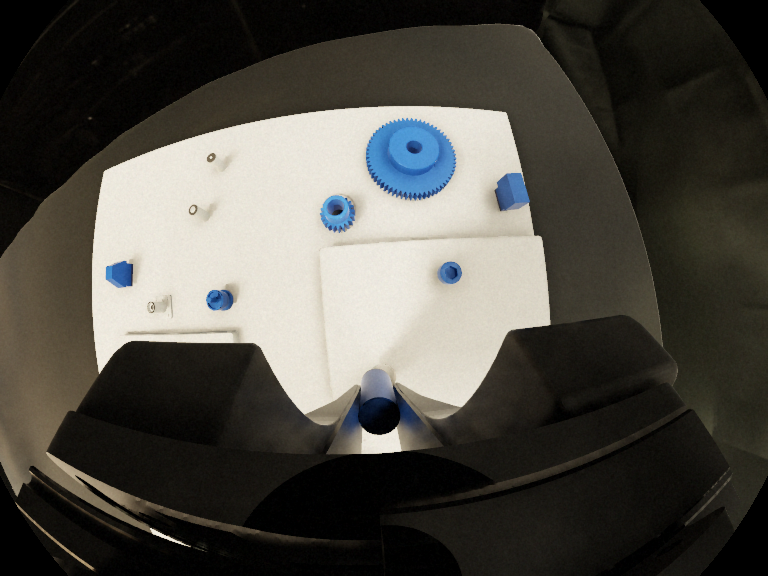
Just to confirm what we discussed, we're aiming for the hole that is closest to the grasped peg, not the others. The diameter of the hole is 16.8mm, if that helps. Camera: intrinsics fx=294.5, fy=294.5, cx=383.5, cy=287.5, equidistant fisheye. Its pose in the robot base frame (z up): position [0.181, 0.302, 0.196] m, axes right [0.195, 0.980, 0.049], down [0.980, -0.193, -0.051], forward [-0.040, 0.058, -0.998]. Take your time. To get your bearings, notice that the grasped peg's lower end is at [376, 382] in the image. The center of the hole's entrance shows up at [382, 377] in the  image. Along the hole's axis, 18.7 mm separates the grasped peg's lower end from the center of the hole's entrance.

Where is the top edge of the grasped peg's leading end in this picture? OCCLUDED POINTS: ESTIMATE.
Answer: [376, 368]
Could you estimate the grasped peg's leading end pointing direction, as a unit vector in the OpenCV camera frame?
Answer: [-0.05, 0.05, 1.00]
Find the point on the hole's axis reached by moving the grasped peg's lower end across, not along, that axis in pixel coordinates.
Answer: [383, 386]
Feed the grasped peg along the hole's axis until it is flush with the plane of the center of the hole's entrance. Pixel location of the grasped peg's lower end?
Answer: [375, 374]
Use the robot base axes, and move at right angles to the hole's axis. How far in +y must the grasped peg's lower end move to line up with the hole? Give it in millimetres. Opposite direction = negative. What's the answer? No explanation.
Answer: 4
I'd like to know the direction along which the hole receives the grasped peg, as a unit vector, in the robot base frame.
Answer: [0.00, 0.00, -1.00]
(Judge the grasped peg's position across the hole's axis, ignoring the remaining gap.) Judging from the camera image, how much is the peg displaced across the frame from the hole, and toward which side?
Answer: 4 mm toward the left
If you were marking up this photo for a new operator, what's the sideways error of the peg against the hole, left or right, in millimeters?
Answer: Left, 4 mm
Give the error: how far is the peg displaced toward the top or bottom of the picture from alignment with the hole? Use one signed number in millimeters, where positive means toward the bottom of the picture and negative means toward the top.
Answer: -2 mm
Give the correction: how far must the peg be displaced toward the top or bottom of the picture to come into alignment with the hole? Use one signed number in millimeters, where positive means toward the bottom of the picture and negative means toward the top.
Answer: +2 mm
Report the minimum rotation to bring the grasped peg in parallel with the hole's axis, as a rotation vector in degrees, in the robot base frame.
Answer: [0, 0, 0]
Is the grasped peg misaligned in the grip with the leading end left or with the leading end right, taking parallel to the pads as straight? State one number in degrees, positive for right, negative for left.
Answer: 0
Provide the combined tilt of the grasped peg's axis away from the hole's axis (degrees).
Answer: 0°
